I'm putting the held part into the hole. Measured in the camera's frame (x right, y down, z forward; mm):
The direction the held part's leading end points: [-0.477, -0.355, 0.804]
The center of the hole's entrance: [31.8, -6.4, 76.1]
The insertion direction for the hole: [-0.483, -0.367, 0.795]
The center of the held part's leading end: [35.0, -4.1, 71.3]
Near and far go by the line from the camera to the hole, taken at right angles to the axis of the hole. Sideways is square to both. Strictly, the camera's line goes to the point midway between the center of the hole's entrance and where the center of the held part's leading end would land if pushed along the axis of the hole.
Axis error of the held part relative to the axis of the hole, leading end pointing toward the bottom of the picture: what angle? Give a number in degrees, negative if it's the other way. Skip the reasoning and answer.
0.6
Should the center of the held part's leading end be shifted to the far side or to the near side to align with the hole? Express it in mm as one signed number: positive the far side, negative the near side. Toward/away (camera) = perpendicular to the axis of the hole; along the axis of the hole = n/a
-0.2
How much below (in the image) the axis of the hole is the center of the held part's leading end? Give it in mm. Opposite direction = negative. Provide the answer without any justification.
0.0
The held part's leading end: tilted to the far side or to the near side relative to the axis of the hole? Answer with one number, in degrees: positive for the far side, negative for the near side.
0.7
